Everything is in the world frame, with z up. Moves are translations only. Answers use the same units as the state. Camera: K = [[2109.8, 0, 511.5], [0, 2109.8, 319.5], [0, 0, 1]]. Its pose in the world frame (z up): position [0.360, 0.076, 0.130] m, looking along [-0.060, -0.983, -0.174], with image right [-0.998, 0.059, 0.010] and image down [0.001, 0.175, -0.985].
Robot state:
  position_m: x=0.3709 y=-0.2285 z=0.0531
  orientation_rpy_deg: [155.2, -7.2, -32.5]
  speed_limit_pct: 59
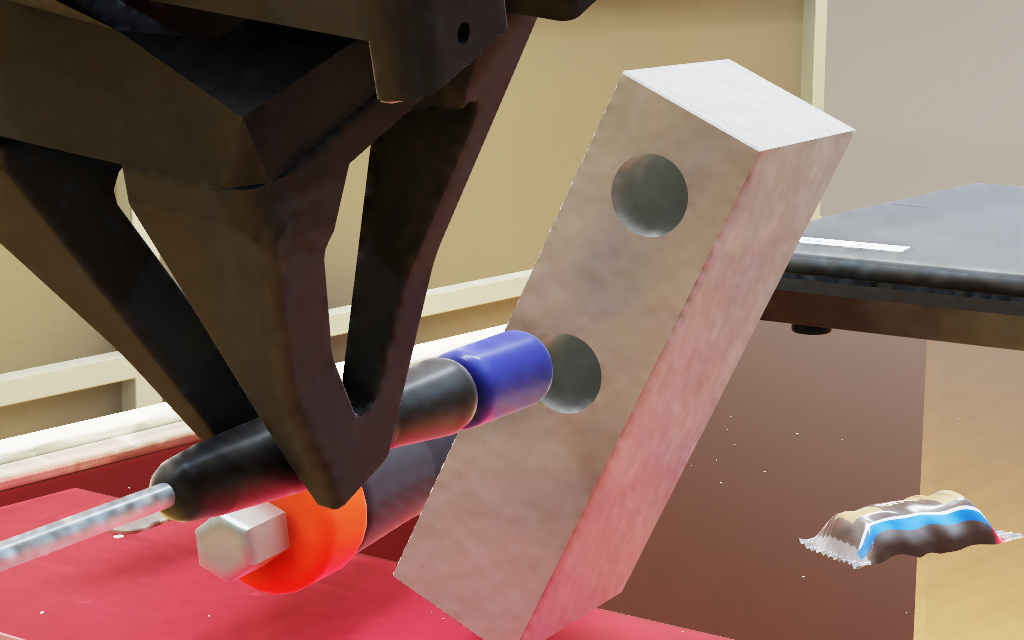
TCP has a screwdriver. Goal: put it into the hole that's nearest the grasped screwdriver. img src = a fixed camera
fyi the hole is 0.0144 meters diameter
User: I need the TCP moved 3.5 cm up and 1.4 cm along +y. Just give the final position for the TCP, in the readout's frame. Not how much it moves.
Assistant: x=0.3709 y=-0.2145 z=0.0881
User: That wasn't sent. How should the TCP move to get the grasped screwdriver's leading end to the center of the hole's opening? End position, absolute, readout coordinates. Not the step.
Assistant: x=0.3627 y=-0.2383 z=0.0499
